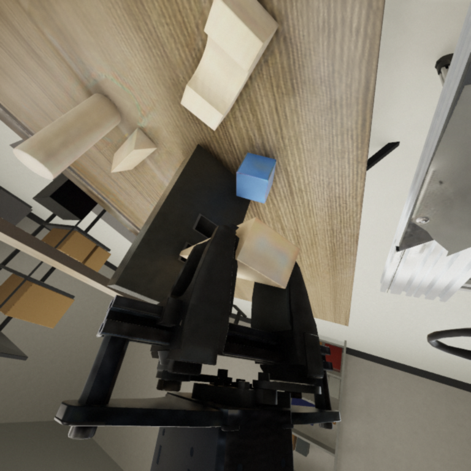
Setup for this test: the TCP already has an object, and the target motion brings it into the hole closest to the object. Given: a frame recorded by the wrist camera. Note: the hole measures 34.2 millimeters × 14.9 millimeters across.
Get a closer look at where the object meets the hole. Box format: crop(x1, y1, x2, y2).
crop(120, 180, 320, 380)
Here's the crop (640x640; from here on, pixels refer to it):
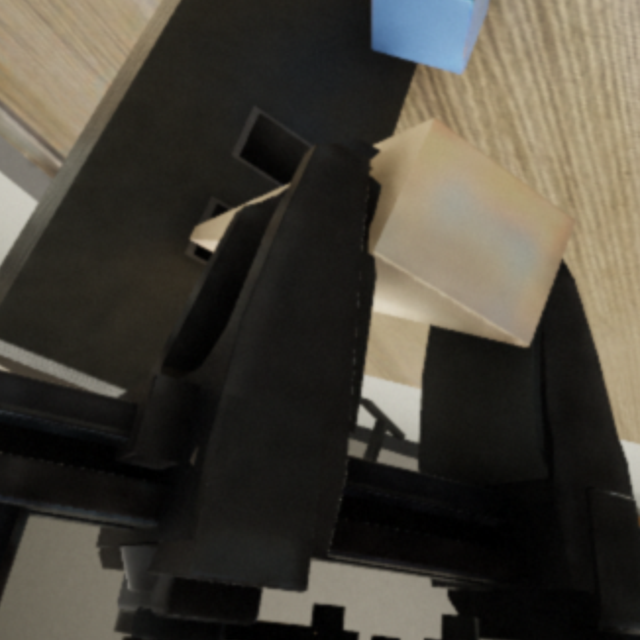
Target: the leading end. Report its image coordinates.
[242, 259]
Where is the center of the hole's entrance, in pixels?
[260, 259]
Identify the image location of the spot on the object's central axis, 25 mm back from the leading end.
[283, 256]
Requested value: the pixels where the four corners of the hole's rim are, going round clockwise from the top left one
[217, 202], [319, 262], [301, 312], [193, 254]
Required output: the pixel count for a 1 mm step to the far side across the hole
3.4
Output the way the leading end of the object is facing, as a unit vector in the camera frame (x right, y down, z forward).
[-0.52, 0.13, 0.85]
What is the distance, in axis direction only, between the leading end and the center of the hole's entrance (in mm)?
4.9
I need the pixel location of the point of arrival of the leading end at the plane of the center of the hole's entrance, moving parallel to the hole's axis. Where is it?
[233, 261]
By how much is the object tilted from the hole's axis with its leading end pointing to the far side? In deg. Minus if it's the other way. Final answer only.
8
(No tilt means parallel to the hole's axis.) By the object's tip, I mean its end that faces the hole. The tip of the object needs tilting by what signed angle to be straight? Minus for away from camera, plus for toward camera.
+8°
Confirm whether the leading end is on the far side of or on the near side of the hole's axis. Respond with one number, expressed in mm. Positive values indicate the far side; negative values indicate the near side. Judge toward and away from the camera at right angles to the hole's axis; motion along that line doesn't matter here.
-7.8
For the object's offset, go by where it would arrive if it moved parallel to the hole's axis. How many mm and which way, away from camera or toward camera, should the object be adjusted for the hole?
7.8 mm away from the camera.
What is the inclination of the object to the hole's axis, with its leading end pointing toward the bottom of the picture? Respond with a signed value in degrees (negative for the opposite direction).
-3
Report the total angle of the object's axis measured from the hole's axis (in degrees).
9
